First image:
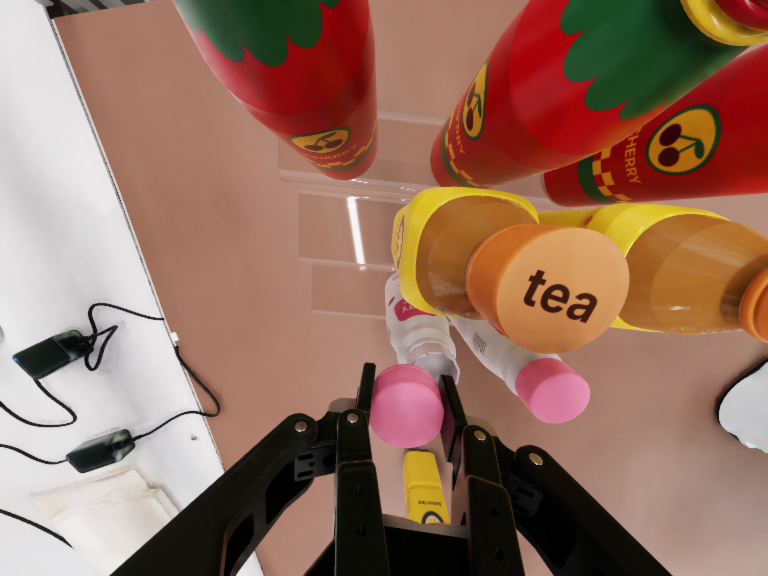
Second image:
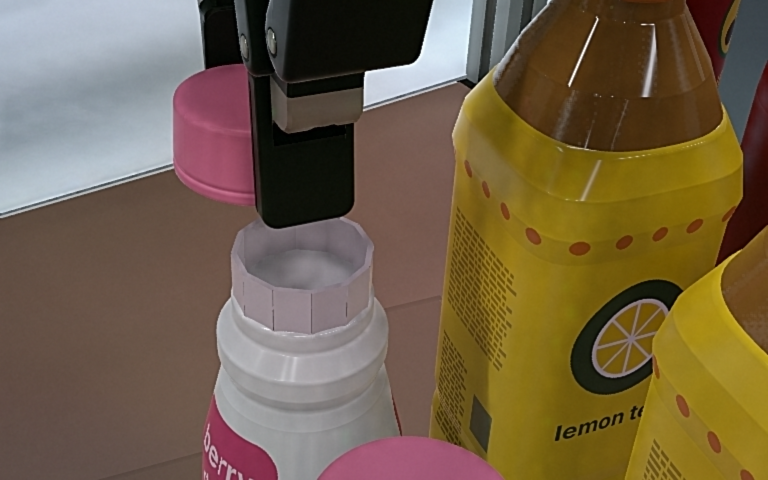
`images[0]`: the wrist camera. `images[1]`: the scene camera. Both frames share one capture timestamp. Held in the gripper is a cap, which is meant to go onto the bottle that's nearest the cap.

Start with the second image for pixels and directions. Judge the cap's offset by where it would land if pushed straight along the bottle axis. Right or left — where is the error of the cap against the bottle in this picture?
Left
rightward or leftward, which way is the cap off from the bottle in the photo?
leftward
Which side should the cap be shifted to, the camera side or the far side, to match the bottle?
The camera side, 16.5 mm.
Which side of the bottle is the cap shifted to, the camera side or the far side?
The far side, 16.5 mm.
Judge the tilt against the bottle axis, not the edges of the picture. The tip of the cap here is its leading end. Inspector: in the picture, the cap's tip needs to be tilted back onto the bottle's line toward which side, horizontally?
Right
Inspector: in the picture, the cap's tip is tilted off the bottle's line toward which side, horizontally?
Left
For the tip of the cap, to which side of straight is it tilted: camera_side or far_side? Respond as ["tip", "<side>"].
["tip", "camera_side"]
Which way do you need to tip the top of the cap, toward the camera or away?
toward
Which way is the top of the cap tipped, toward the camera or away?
away
